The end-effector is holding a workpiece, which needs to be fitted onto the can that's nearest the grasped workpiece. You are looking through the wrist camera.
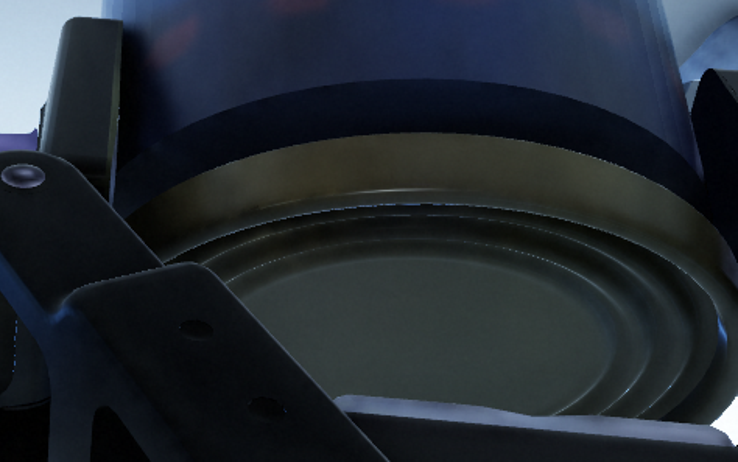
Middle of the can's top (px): (387, 262)
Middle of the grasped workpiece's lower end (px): (396, 330)
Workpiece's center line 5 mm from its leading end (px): (398, 369)
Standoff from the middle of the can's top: 8.6 mm
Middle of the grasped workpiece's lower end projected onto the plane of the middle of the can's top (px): (391, 263)
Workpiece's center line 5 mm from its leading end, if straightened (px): (399, 370)

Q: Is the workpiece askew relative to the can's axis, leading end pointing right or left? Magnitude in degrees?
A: Right, 0.1°

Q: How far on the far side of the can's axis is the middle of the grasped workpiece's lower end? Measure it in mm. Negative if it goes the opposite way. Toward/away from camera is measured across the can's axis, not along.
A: +0.3

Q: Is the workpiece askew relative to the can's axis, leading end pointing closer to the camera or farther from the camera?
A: Farther

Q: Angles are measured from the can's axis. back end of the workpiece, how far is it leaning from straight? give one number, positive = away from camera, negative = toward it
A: -4.3°
